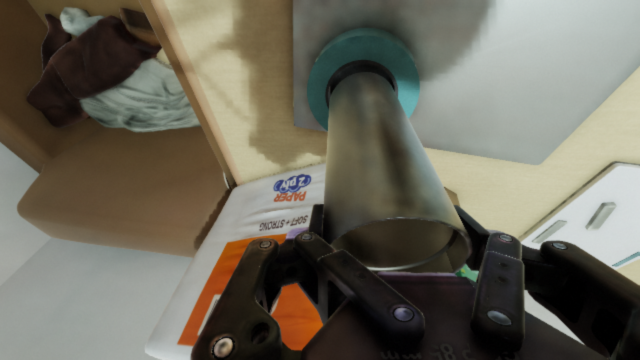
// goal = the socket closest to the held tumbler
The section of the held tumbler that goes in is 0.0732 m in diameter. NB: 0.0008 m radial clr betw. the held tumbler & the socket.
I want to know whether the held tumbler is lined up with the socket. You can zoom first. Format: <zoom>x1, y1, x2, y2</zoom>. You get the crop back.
<zoom>210, 20, 530, 340</zoom>
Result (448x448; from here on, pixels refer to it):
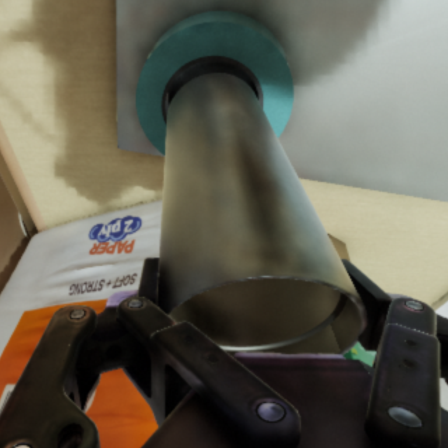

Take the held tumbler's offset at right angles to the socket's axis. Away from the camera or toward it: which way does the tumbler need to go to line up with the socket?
toward

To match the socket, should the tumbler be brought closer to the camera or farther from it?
Closer
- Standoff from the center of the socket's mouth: 9.1 mm
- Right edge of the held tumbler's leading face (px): (257, 118)
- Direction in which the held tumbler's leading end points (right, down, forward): [0.03, -0.68, 0.73]
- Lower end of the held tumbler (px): (212, 118)
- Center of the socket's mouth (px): (211, 108)
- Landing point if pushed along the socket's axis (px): (212, 113)

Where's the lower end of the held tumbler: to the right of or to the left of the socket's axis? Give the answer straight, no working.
Right

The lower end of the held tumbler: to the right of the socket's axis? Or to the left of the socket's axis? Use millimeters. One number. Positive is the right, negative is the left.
1.7
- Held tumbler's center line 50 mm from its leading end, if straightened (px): (208, 154)
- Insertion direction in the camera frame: [0.17, -0.71, 0.68]
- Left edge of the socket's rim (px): (165, 105)

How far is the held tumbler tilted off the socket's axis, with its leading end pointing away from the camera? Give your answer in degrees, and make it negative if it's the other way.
3

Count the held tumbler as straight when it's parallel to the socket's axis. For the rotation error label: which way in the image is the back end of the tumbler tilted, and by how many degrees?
Right, 8°

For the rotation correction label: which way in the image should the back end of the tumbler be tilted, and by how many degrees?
Left, 8°
